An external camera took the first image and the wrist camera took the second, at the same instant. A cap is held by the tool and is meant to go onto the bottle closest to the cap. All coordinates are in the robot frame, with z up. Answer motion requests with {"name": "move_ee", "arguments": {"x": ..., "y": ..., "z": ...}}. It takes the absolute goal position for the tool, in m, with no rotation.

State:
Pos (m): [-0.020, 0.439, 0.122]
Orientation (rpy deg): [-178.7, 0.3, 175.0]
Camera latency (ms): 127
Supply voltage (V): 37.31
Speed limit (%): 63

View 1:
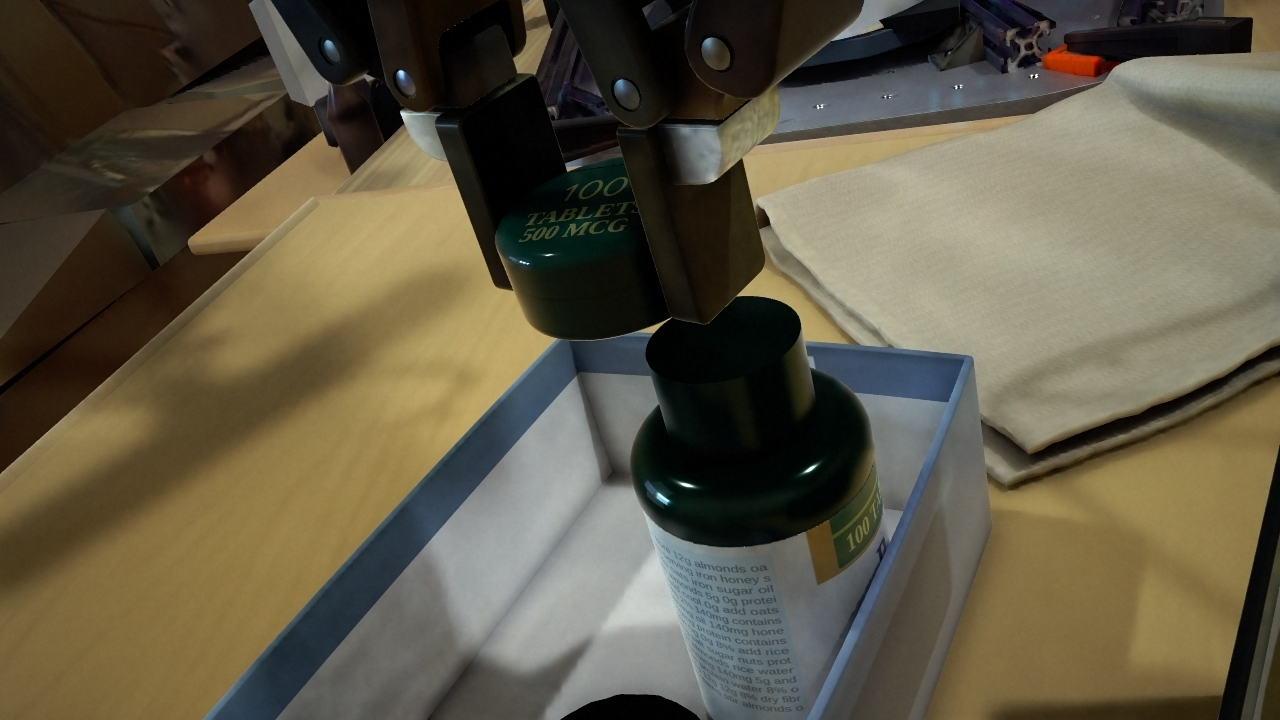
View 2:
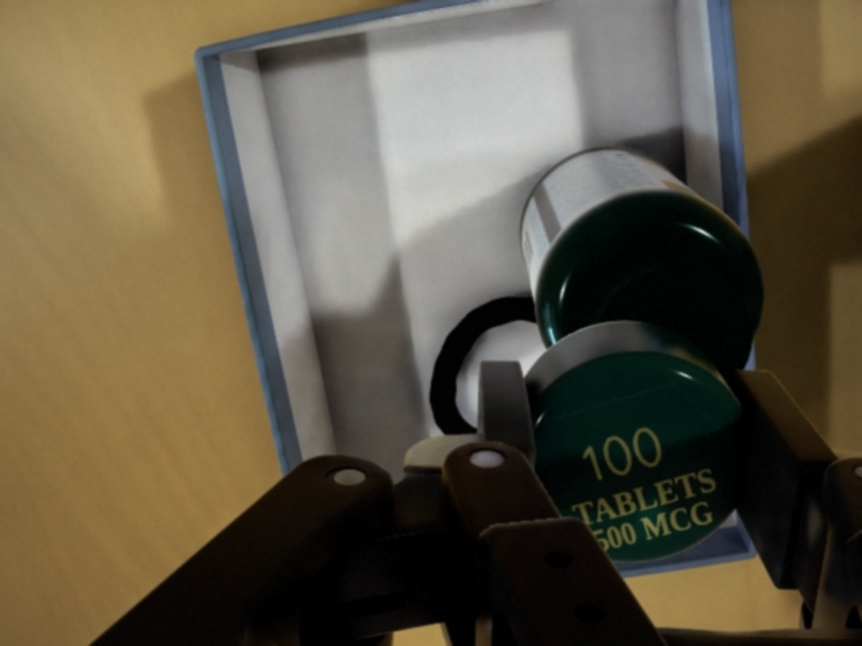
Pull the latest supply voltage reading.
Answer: 37.31 V
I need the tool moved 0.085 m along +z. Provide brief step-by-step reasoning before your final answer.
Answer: Now at [-0.020, 0.439, 0.122]
Move by [0.000, 0.000, 0.085]
x: -0.020 + 0.000 = -0.020
y: 0.439 + 0.000 = 0.439
z: 0.122 + 0.085 = 0.207
=> {"name": "move_ee", "arguments": {"x": -0.020, "y": 0.439, "z": 0.207}}
